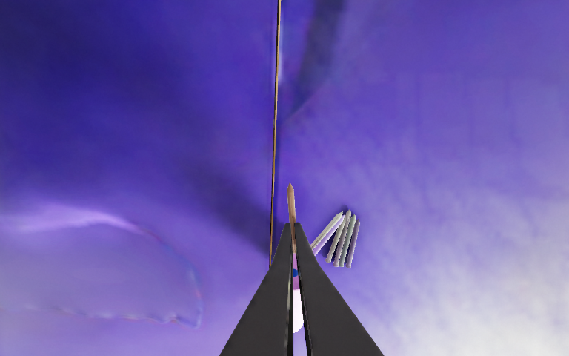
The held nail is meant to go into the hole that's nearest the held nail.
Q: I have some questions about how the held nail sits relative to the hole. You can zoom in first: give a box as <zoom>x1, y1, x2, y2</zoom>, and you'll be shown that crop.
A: <zoom>250, 200, 350, 300</zoom>
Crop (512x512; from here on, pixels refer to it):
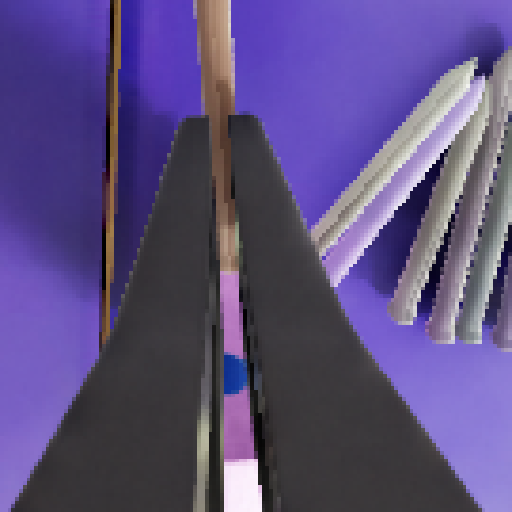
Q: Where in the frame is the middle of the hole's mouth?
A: (223, 373)
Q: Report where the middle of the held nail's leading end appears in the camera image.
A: (230, 260)
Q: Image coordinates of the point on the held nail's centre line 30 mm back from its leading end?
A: (215, 53)
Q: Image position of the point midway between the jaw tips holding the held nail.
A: (221, 144)
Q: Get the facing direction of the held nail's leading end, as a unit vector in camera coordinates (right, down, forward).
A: [0.08, 0.91, 0.40]
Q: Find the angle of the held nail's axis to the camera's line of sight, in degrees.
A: 45.6°
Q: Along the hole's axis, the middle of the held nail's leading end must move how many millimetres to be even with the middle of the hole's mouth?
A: 15.8 mm
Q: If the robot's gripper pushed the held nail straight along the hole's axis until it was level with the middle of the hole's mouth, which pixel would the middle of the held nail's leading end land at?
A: (218, 353)
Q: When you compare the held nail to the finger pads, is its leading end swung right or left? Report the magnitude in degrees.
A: right, 0.3°
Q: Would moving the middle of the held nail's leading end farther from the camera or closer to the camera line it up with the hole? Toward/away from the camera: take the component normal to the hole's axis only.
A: closer
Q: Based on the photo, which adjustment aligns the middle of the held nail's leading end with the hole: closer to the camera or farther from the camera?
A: closer
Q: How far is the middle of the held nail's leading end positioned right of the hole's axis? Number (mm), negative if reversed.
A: -1.0
